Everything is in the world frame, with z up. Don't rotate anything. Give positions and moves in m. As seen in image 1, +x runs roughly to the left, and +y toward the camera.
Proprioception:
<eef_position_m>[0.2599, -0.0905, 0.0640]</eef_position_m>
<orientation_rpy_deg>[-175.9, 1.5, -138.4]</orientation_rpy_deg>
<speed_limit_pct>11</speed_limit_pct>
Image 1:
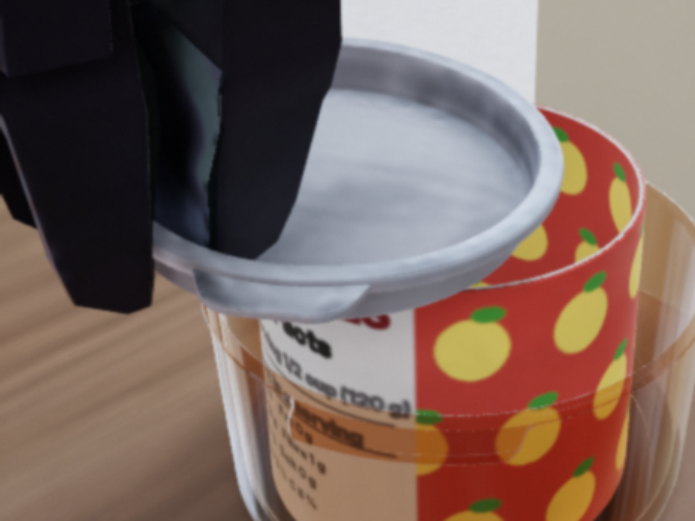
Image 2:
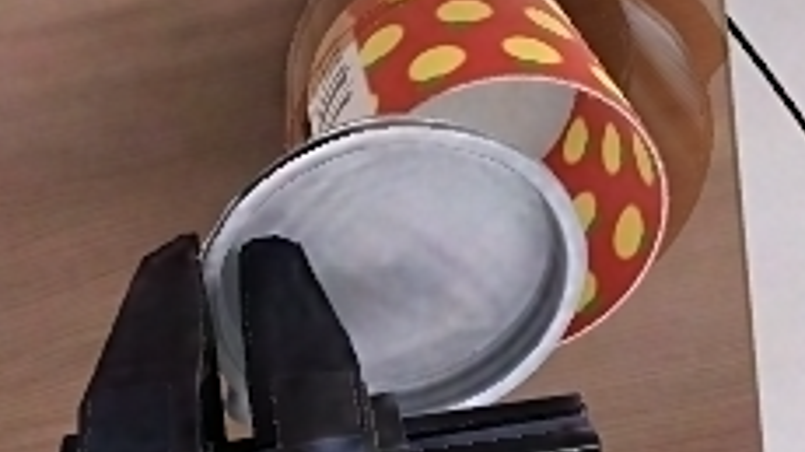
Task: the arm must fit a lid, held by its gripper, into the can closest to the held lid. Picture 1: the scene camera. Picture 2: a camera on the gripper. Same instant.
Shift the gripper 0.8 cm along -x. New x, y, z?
[0.2519, -0.0905, 0.0640]

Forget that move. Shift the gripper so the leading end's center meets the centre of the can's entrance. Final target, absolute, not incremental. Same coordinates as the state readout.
[0.2434, -0.1047, 0.0588]
